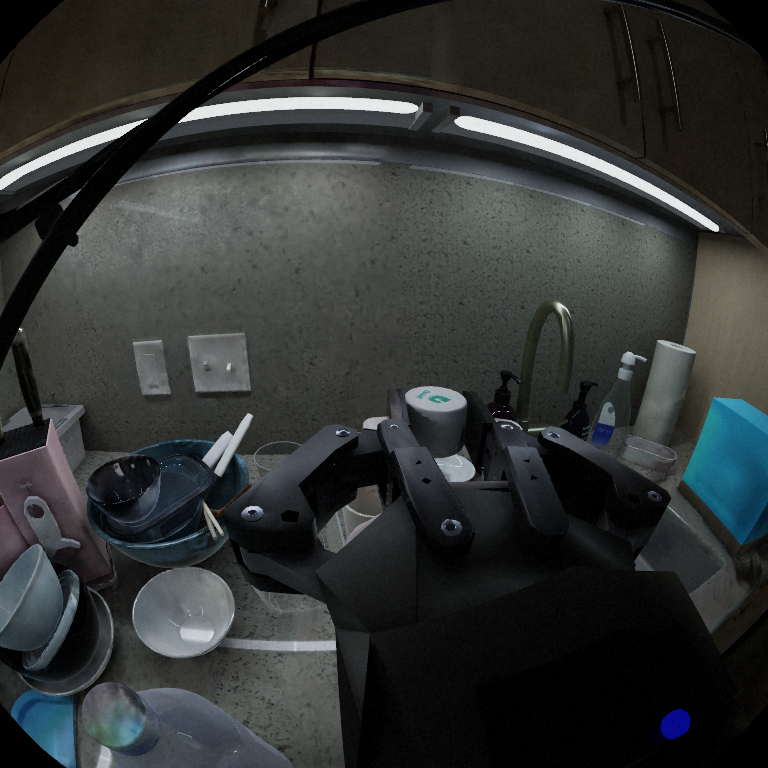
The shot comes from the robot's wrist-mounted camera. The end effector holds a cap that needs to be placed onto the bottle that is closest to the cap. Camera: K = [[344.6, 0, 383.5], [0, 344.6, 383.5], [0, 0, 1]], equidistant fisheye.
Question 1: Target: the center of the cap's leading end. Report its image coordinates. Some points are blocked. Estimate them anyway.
[431, 440]
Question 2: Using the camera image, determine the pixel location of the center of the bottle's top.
[427, 480]
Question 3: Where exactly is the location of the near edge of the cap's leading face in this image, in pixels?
[428, 458]
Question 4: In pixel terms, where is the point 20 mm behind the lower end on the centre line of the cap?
[435, 403]
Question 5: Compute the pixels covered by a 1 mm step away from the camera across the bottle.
1.2
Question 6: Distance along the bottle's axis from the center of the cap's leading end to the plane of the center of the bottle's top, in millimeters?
15.6 mm
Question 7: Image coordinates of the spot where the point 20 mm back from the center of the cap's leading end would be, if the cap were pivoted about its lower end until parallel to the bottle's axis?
[435, 403]
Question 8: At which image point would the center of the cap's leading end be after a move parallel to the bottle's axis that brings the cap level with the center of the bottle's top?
[427, 466]
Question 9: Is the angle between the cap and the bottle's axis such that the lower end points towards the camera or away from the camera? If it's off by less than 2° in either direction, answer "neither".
neither
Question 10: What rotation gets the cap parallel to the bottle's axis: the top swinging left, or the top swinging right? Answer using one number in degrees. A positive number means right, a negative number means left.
0
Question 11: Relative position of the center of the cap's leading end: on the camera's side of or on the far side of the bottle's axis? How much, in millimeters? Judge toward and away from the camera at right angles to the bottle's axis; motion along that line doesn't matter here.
far side, 12.1 mm
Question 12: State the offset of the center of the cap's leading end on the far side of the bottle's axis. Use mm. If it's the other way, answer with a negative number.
12.1
